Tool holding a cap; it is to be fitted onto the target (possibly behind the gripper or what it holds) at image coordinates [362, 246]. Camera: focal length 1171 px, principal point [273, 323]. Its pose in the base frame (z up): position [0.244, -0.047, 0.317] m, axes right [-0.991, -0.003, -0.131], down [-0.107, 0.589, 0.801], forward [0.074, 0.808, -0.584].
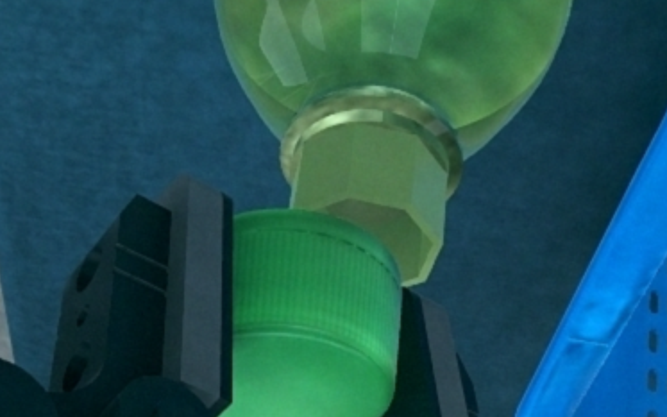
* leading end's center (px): [289, 281]
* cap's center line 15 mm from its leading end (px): [282, 372]
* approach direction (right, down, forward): [0.13, -0.80, 0.58]
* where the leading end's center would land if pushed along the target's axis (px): [305, 182]
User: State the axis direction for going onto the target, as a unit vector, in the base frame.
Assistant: [0.00, 0.00, -1.00]
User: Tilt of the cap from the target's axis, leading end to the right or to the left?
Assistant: left
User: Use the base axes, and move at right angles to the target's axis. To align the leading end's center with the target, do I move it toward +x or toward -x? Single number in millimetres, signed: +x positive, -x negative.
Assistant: -9.4
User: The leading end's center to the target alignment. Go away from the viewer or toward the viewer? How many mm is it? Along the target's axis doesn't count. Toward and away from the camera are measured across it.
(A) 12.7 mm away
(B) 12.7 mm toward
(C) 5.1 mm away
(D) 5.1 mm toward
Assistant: A
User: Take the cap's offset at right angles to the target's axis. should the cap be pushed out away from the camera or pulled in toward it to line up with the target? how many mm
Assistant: pushed out away from the camera, 12.7 mm
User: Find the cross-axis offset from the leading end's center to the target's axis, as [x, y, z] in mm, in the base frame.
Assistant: [-9.4, 13.1, 0.0]
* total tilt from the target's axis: 4°
